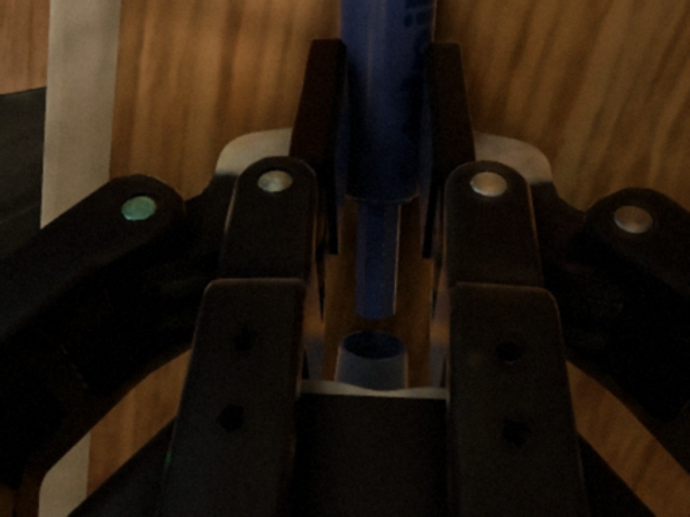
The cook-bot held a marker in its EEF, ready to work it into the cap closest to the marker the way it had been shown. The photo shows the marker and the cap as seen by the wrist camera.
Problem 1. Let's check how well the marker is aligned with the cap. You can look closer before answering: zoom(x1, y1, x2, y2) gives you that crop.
zoom(240, 170, 480, 410)
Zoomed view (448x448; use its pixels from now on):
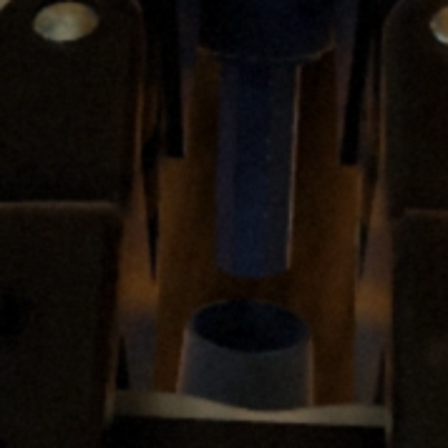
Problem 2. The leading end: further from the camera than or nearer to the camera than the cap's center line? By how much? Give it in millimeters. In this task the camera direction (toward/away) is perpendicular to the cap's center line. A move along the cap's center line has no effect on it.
Further, 1.8 mm
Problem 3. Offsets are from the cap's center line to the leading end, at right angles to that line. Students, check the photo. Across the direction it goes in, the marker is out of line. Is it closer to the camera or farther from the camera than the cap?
Farther
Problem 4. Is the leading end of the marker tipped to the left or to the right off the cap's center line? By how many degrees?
Right, 2°
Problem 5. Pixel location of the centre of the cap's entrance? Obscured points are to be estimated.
(249, 325)
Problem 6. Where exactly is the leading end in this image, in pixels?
(252, 262)
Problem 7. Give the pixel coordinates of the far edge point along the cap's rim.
(250, 300)
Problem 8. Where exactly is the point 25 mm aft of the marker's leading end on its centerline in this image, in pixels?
(260, 54)
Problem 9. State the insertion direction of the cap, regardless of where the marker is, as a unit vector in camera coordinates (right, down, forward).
[-0.05, 0.94, 0.33]
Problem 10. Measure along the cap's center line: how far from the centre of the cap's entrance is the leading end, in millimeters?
7.3 mm
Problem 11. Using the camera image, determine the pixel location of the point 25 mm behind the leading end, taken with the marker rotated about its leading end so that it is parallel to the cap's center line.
(267, 55)
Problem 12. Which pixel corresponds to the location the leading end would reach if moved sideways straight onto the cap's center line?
(253, 268)
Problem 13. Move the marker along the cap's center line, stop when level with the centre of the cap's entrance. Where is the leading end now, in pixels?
(248, 318)
